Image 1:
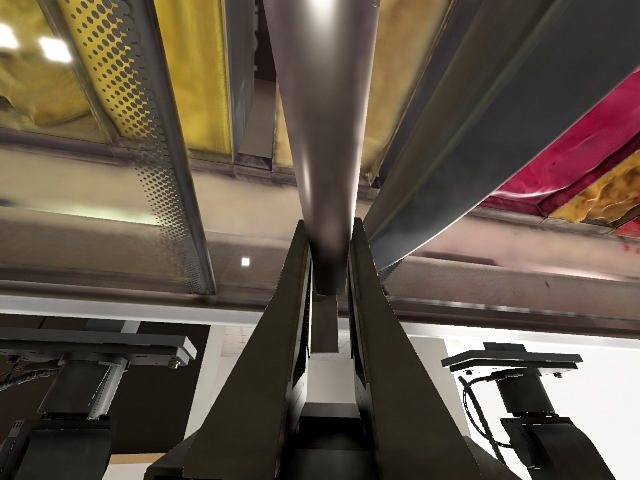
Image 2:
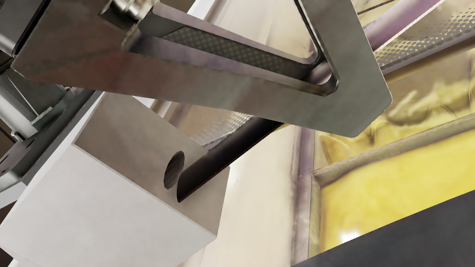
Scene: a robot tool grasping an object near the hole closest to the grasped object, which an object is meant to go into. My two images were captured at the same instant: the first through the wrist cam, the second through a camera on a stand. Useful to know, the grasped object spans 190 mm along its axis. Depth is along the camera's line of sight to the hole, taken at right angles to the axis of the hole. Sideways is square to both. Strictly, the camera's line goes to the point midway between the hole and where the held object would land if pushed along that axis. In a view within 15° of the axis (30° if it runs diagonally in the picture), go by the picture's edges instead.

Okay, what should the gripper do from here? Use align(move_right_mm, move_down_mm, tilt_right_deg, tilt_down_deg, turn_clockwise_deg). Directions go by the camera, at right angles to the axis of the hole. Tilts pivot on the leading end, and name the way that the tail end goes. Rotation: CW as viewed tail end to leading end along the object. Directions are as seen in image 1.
align(-9.7, 2.1, 14, 8, 0)
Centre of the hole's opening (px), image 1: (313, 297)
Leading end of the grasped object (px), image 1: (330, 293)
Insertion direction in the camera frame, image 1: [-0.19, 0.36, 0.91]
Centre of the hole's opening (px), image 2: (174, 169)
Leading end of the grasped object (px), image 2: (181, 186)
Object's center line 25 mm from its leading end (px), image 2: (244, 137)
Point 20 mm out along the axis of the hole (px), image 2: (213, 134)
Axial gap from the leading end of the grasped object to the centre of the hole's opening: 5 mm
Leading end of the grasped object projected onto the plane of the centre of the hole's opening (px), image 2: (172, 193)
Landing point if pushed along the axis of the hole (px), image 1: (329, 294)
